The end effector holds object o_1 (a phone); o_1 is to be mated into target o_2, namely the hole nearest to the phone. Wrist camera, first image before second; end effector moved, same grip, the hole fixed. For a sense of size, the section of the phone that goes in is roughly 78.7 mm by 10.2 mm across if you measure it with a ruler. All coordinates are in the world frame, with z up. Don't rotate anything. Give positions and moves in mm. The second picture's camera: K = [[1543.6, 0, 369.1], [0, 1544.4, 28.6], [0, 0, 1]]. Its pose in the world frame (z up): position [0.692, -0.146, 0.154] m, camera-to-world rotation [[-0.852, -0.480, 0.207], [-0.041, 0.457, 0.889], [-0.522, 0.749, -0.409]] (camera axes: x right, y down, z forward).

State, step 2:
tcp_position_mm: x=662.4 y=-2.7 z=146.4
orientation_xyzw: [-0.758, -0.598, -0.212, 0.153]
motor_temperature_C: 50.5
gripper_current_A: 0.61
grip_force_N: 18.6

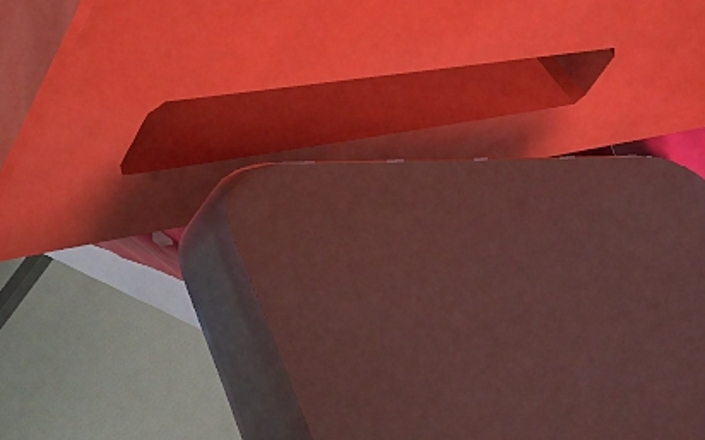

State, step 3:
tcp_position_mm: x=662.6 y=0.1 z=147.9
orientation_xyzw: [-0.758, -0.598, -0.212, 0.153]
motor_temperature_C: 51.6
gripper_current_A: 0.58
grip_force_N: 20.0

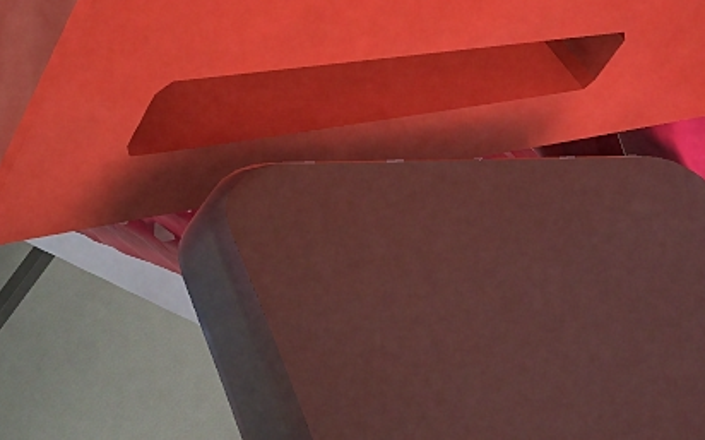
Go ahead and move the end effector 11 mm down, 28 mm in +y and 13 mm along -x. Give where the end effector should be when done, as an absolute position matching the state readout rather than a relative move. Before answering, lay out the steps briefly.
Now at x=662.6 y=0.1 z=147.9
Move by x=-13.0 y=28.0 z=-11.0
x: 662.6 - 13.0 = 649.6
y: 0.1 + 28.0 = 28.1
z: 147.9 - 11.0 = 136.9
So: x=649.6 y=28.1 z=136.9
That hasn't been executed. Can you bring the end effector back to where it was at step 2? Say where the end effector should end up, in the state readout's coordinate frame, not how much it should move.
x=662.4 y=-2.7 z=146.4
